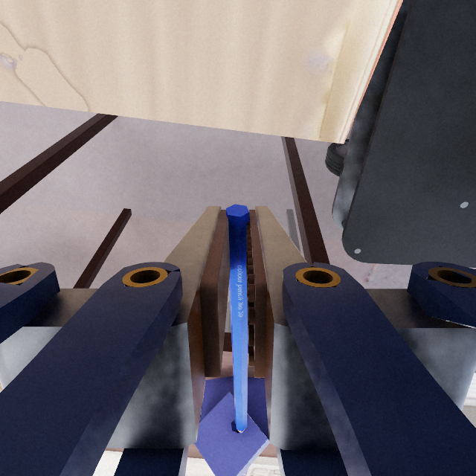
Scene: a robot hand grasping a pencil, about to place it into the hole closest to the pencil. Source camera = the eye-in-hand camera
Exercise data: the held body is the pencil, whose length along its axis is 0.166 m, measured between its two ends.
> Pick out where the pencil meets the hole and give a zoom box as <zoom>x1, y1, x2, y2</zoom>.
<zoom>190, 376, 290, 476</zoom>
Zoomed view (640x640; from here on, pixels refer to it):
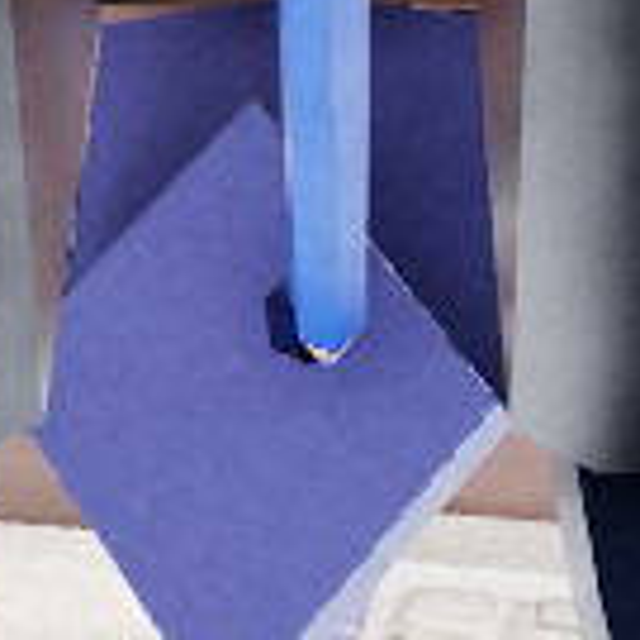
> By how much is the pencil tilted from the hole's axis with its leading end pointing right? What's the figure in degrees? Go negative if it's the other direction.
-8
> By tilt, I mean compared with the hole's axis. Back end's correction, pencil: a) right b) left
b
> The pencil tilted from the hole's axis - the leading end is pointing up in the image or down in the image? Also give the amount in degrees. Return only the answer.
15° down
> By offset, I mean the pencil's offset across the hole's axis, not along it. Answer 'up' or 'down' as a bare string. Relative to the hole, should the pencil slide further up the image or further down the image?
up
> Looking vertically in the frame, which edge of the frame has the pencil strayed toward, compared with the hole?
The bottom edge
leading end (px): [329, 362]
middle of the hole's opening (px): [302, 315]
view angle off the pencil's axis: 20°
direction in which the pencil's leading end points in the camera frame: [0.01, 0.80, 0.60]
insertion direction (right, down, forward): [0.15, 0.61, 0.78]
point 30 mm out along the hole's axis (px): [251, 278]
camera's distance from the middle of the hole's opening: 22.8 cm
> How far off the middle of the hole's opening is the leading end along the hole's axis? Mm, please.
Hard to tell from nearly end-on: probably 0 to 18 mm. A side view would help.
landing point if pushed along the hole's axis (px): [330, 363]
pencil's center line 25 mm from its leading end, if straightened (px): [290, 336]
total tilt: 17°
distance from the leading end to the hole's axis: 5 mm
